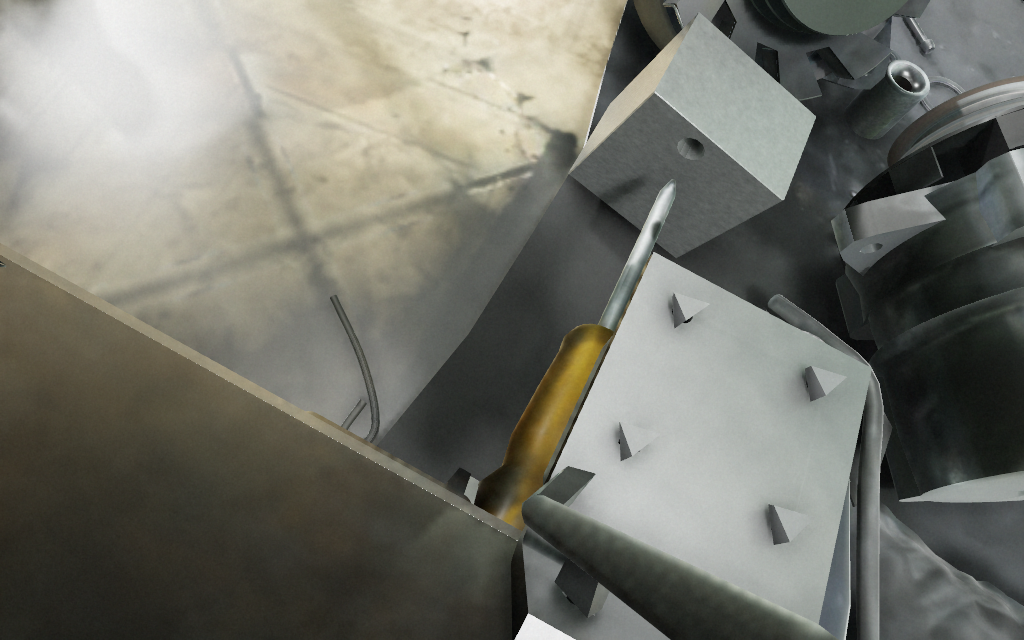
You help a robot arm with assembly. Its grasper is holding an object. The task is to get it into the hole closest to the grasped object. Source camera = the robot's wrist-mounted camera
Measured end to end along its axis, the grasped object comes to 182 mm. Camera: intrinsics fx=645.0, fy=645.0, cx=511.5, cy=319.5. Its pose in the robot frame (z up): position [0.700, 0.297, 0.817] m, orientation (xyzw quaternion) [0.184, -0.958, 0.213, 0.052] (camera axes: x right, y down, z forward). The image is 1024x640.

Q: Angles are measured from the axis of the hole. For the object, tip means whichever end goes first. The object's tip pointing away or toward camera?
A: away

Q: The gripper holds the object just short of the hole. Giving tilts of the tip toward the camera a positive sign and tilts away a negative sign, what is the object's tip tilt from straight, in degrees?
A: -9°

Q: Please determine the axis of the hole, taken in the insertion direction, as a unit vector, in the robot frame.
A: [-0.13, -0.99, 0.00]

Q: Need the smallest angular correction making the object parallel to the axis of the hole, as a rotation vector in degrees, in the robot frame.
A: [-9, 1, -1]

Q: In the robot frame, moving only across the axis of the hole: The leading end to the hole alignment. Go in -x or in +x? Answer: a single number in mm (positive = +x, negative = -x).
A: -0.3

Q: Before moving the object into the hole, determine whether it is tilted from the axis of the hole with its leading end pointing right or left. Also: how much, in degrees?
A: 1° left

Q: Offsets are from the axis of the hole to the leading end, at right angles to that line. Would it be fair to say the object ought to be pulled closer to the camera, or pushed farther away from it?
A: pulled

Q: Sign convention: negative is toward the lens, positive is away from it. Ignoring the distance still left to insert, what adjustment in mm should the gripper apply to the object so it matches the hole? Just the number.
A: -2.3
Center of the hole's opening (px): x=690, y=149
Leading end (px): x=673, y=181
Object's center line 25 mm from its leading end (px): x=655, y=221
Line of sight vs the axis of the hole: 45°
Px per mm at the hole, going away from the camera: 1.9
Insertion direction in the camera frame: [0.45, -0.78, 0.43]
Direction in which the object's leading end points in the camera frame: [0.41, -0.72, 0.56]
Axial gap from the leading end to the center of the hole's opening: 16.8 mm
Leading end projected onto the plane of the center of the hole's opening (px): x=687, y=152
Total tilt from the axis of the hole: 9°
